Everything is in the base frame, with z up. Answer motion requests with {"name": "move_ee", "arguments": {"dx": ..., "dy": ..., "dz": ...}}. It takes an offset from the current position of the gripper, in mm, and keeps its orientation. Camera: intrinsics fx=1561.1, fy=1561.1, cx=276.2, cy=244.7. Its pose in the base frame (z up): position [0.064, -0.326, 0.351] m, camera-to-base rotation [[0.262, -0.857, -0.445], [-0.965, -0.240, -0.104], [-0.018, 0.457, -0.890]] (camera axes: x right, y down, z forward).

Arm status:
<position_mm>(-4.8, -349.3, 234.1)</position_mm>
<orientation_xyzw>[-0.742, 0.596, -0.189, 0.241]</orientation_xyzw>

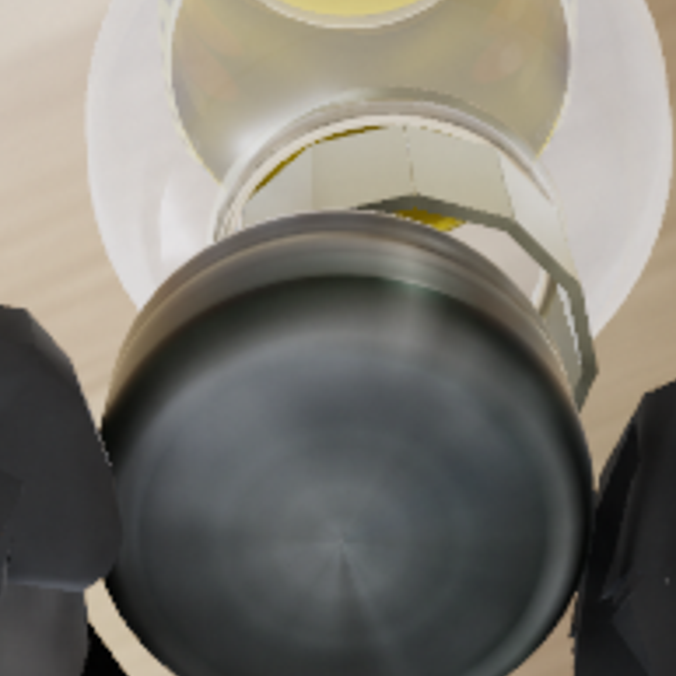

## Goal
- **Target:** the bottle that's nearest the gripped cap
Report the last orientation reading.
[-0.742, 0.596, -0.189, 0.241]
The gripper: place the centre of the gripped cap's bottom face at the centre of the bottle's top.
{"name": "move_ee", "arguments": {"dx": 3.8, "dy": -5.5, "dz": -6.0}}
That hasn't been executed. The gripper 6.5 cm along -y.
{"name": "move_ee", "arguments": {"dx": 0.0, "dy": -65.0, "dz": 0.0}}
